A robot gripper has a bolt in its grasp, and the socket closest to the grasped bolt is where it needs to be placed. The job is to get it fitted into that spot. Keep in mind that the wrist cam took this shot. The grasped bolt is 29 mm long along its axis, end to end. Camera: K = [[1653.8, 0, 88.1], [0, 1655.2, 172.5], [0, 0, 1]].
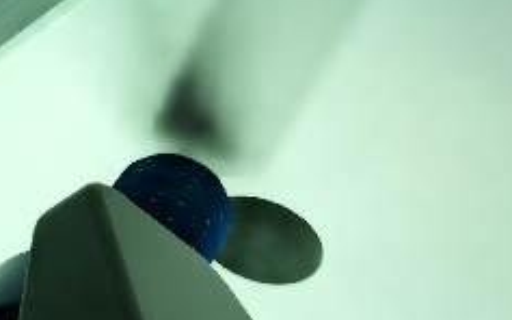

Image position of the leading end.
(172,207)

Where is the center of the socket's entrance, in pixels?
(258,242)

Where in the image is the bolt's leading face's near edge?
(193,155)

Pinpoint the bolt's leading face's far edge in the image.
(151,258)

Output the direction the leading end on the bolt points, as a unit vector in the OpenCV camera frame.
[0.30, -0.36, 0.88]

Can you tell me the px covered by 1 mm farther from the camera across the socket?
8.9

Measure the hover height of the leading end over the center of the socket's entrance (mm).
4

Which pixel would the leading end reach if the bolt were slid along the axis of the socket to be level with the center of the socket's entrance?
(188,168)

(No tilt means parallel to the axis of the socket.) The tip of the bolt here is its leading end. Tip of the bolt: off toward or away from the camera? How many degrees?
Away, 25°

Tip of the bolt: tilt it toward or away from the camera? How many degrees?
Toward, 25°

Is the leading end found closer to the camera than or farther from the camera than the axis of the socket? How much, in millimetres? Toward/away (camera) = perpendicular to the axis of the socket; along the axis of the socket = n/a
5 mm closer

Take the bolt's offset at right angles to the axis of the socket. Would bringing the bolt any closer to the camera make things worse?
Yes
